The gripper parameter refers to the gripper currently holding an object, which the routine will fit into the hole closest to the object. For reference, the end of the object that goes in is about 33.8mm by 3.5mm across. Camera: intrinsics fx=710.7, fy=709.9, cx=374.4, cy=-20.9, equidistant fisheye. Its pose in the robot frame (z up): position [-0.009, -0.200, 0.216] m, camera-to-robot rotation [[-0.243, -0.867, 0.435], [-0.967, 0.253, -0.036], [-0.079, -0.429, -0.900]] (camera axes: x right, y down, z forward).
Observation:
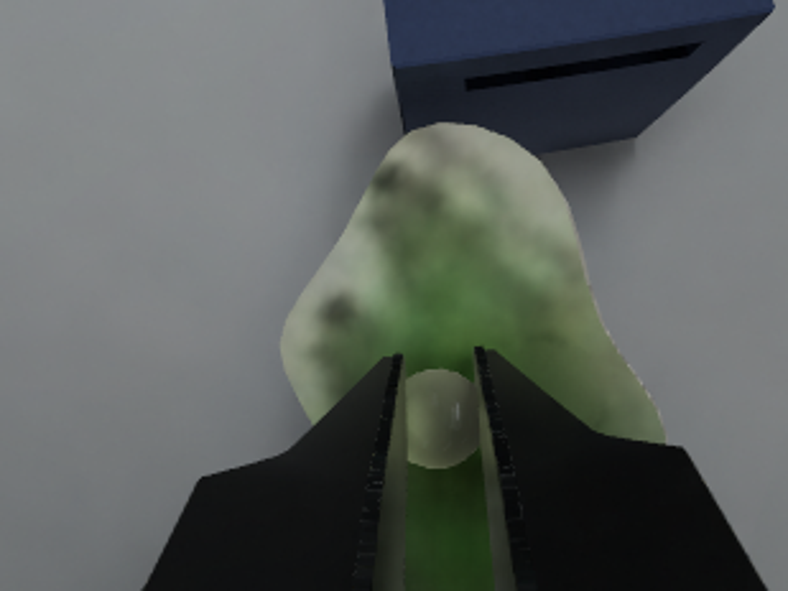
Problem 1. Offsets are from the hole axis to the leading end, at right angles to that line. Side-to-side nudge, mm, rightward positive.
23.7 mm
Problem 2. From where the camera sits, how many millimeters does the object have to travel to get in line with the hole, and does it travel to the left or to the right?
23.7 mm, to the right
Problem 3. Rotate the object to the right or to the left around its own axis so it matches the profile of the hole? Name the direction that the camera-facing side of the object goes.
Right
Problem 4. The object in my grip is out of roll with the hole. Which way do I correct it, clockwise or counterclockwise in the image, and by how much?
Clockwise, by 24°.
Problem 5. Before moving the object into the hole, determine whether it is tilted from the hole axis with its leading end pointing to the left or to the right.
Left
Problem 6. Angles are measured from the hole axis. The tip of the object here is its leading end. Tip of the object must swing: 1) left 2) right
2
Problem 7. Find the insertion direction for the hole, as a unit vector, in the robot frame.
[0.99, -0.14, 0.00]
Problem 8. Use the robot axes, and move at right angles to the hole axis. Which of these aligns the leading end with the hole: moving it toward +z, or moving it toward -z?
-z
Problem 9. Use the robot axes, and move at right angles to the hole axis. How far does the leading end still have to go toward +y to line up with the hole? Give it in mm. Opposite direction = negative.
-24.0
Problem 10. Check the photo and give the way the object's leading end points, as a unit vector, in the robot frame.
[0.97, -0.14, -0.21]
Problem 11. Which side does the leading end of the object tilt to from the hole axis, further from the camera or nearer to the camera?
Further
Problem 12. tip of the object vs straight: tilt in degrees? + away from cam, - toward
+12°
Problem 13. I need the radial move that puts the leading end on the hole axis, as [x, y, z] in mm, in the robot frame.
[-3.5, -24.0, -1.6]
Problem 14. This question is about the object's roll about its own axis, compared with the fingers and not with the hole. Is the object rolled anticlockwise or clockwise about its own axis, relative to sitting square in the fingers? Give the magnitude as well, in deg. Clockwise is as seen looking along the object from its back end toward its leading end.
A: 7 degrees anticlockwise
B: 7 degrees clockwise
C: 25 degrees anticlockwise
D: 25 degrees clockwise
C
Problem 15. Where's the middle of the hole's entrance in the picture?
[585, 67]
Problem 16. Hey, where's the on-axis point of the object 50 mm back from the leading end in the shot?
[478, 494]
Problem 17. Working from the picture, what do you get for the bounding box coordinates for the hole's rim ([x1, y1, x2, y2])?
[464, 41, 704, 91]
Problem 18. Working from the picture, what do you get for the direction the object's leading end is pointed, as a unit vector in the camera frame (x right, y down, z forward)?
[-0.09, -0.78, 0.62]
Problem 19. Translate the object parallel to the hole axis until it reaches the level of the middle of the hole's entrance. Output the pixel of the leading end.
[424, 87]
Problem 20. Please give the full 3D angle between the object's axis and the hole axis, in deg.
12 degrees
